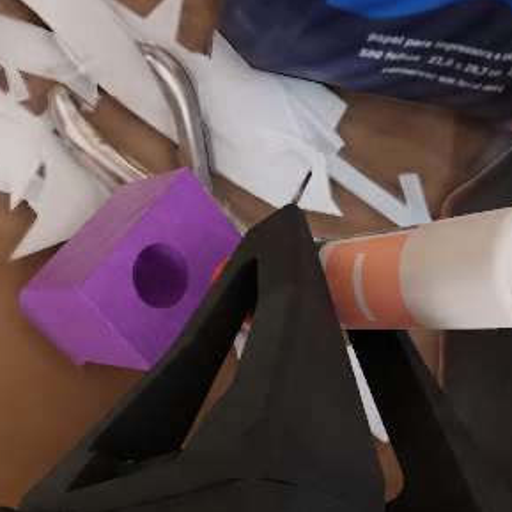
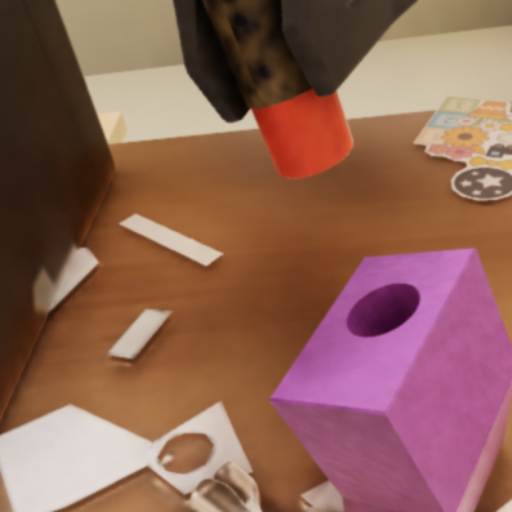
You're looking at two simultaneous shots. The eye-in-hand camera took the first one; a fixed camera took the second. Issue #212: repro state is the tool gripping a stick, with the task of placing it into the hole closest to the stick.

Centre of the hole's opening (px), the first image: (161, 275)
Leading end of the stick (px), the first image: (239, 289)
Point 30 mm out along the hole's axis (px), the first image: (226, 271)
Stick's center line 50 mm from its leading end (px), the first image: (387, 279)
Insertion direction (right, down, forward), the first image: [-0.64, 0.19, 0.74]
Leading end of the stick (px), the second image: (316, 160)
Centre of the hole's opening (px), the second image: (382, 309)
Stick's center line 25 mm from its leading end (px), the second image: (269, 33)
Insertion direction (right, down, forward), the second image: [0.45, 0.68, 0.58]
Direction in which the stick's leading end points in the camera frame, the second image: [0.35, 0.73, 0.59]
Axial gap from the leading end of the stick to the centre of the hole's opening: 38 mm
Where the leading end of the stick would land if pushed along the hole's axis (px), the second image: (385, 295)
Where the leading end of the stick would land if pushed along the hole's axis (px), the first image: (154, 292)
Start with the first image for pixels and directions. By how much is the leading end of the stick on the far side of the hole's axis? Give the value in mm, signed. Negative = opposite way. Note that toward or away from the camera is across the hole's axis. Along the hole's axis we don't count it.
-2
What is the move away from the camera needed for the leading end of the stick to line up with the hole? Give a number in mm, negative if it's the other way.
2
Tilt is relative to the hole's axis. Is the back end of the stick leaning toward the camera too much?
Yes
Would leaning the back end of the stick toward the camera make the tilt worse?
Yes
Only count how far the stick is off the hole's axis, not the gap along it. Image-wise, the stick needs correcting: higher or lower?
Higher
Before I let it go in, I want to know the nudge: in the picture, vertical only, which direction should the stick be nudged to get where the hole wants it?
Up
